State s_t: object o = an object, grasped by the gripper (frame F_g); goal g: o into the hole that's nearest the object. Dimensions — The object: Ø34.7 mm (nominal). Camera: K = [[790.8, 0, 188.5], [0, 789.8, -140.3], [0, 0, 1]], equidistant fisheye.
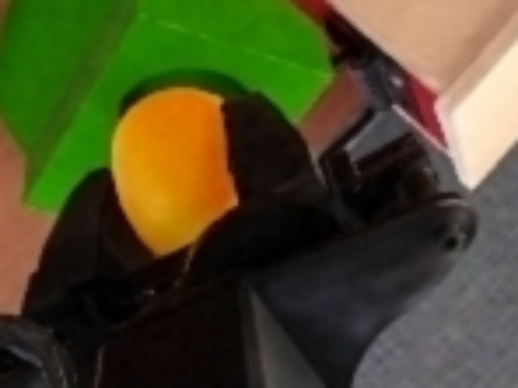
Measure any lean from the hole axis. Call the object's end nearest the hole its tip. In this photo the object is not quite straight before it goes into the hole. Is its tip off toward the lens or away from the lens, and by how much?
Away from the lens, 26°
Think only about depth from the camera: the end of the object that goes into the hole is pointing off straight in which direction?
Away from the camera
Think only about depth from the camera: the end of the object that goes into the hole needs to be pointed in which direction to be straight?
Toward the camera
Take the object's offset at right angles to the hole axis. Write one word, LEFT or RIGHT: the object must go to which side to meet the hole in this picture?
RIGHT
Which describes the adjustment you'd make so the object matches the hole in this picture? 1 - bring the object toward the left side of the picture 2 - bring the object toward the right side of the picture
2
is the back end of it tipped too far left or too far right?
left
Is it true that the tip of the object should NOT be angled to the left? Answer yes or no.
no
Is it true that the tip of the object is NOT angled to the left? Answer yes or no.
yes
